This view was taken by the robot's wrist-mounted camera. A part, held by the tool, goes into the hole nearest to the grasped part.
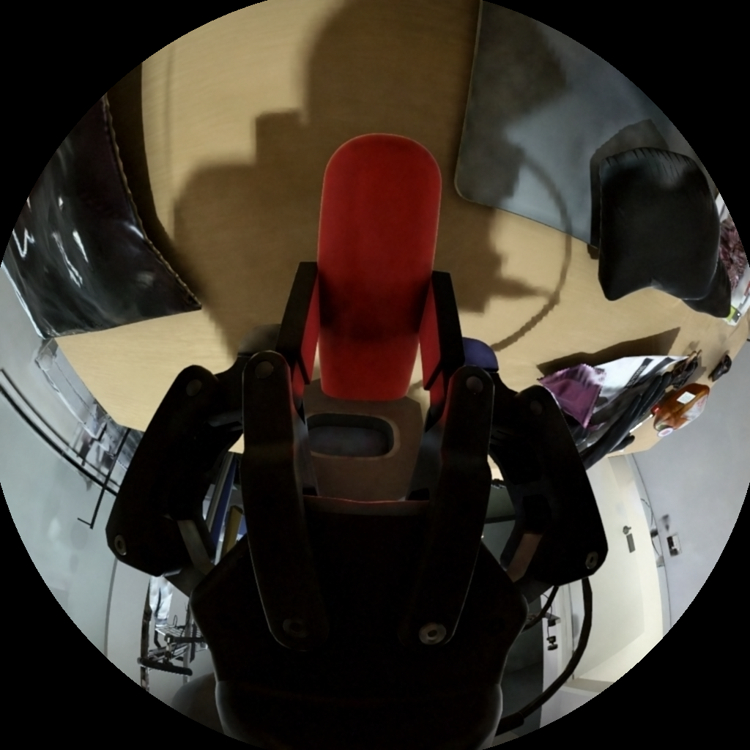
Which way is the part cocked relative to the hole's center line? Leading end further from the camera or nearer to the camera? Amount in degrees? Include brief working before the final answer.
Leading end at (364, 384)
50 mm back along its center line: (371, 294)
If it were straight, that would be at (382, 295)
The difference has a component of 1.3 px nearer to the camera
At about 1.32 px/mm, that's 1.3 / 1.32 = 1.0 mm
Its back end leans asin(1.0 / 50) = 1° that way, so its leading end points further from the camera
So: further, 1 deg
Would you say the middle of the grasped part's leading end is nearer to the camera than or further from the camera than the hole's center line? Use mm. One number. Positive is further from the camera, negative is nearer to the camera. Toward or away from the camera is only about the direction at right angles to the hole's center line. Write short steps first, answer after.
Leading end at (364, 384), hole at (348, 434)
Gap along the axis ≈ 20.7 mm
Pushed straight in, it lands at (360, 409)
Its miss has a component of 26.6 px further from the camera
Scale that way ≈ 1.57 px/mm
Offset = 26.6 / 1.57 = 16.9 mm
So: 16.9
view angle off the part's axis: 41 deg
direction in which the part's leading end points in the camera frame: [-0.08, 0.68, 0.73]
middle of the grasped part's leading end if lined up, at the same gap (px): (351, 411)
